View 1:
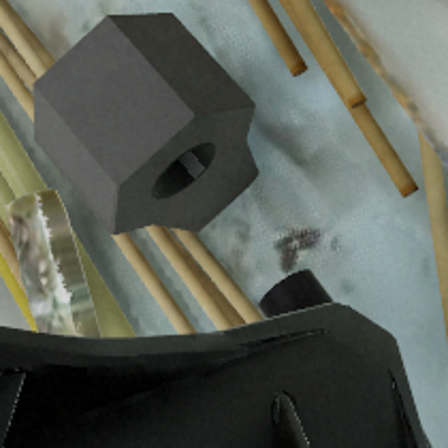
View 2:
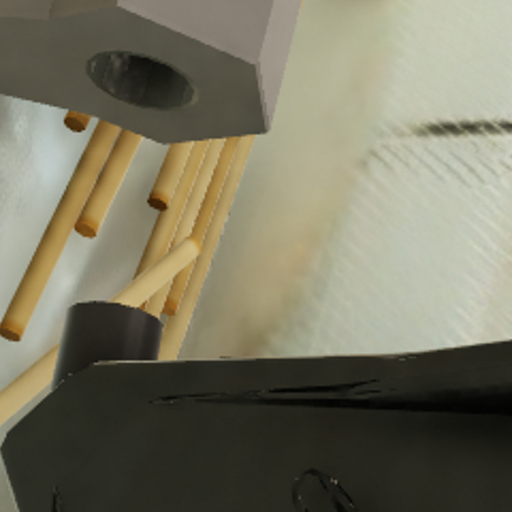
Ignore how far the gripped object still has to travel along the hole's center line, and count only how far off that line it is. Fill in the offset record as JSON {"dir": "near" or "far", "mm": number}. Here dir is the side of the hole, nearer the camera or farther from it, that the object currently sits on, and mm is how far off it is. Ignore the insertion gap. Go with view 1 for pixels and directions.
{"dir": "near", "mm": 5}
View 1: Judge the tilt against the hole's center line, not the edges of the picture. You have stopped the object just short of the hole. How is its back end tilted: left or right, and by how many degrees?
Left, 4°
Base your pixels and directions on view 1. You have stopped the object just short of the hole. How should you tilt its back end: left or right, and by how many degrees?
Right, 4°
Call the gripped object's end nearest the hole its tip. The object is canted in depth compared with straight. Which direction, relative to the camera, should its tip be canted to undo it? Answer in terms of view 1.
Toward the camera
